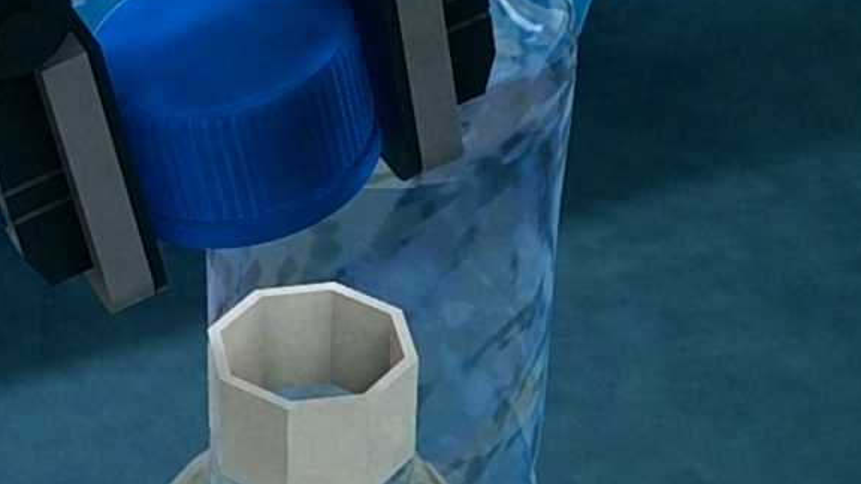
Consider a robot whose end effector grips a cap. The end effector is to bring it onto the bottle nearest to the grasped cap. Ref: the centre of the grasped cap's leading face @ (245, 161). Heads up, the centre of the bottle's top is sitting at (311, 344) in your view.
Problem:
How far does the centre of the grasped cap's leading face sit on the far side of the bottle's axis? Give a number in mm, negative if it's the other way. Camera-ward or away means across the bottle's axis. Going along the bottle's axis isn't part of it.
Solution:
-3.9
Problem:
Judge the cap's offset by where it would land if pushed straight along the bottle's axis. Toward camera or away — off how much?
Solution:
3.9 mm toward the camera.
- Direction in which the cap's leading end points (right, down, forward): [0.25, 0.73, 0.63]
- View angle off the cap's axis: 53 degrees
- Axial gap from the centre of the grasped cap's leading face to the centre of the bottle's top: 28.8 mm
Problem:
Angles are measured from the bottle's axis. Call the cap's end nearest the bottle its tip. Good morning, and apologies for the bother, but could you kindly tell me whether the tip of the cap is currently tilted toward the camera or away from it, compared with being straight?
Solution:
Away
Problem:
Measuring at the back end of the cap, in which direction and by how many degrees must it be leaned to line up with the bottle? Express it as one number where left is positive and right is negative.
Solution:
-10°
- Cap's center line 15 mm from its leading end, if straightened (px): (245, 46)
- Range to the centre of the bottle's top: 34.4 cm
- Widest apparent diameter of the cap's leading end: 275 px
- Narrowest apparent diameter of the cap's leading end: 164 px
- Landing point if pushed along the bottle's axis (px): (247, 364)
